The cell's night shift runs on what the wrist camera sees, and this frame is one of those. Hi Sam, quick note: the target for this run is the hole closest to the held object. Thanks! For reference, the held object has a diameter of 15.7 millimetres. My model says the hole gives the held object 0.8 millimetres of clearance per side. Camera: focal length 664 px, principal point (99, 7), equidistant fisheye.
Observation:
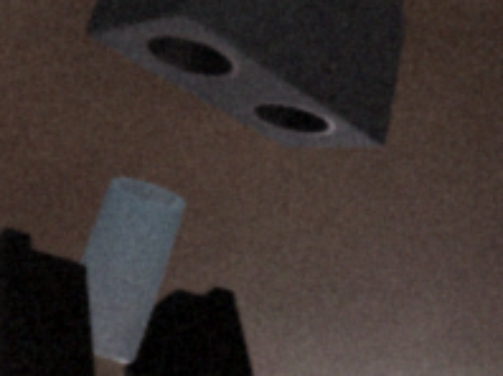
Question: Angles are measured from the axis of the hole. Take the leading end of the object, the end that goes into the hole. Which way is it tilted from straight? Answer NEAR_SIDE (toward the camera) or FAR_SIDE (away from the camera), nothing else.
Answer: FAR_SIDE
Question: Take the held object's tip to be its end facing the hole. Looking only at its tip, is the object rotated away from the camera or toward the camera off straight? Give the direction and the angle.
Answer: Away from the camera, 6°
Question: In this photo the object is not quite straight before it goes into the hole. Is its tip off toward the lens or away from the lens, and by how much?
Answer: Away from the lens, 6°
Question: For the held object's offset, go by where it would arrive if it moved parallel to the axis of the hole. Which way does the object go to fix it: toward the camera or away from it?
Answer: Toward the camera, 9 mm.
